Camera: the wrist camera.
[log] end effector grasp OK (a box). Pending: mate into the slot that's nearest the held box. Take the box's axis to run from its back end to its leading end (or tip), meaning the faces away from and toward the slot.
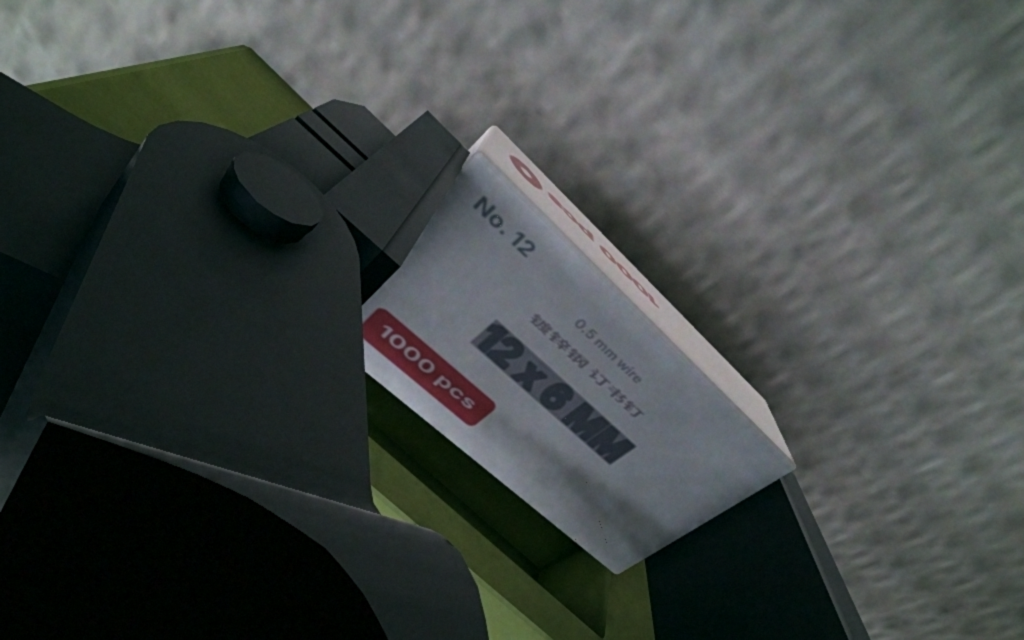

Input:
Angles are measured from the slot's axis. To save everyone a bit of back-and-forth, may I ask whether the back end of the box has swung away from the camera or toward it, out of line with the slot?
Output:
Away
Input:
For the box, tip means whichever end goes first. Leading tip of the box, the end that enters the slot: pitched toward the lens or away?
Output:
Toward the lens
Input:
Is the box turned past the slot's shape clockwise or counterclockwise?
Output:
counterclockwise
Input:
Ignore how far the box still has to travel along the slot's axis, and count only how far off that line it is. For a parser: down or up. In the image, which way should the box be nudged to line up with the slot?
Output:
down
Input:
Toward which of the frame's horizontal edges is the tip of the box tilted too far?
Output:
Toward the bottom edge
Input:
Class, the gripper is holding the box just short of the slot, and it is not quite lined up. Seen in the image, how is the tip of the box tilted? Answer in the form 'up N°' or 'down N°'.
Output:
down 3°
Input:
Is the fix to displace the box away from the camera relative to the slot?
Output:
No
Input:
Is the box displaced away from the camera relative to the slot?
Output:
Yes
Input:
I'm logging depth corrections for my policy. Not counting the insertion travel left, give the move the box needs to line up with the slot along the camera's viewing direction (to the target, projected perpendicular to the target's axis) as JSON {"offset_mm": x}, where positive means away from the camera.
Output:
{"offset_mm": -0.7}
